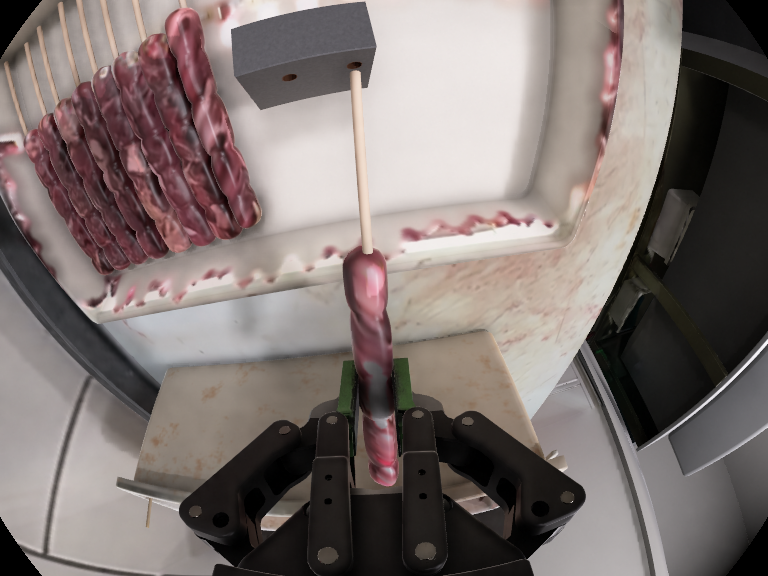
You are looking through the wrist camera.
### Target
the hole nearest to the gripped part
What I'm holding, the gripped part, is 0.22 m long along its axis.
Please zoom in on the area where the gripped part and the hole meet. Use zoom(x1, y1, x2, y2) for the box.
zoom(300, 50, 400, 150)
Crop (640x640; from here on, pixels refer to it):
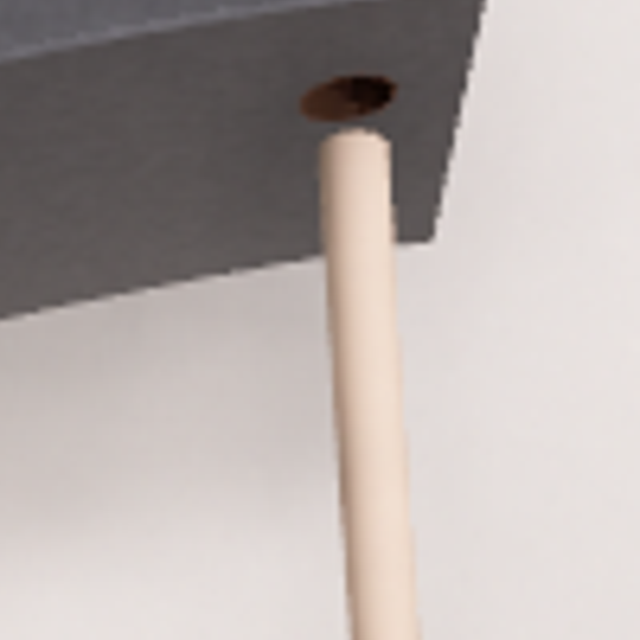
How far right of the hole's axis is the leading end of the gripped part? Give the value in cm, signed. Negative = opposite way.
-0.03
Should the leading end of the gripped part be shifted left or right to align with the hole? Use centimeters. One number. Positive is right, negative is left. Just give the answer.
+0.03
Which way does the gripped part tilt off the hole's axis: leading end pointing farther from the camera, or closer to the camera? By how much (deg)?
5° closer
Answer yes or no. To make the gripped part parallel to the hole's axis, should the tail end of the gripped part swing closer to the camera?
Yes
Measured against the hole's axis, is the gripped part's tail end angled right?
No
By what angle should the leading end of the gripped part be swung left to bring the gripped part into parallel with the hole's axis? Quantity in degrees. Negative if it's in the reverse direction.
+7
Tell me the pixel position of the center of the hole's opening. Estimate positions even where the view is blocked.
(348, 98)
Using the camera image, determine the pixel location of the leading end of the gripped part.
(351, 140)
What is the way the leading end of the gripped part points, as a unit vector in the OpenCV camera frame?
[-0.06, -0.94, -0.33]
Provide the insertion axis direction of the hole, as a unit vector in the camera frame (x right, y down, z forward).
[-0.19, -0.95, -0.24]
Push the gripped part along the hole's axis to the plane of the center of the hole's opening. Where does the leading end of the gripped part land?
(342, 98)
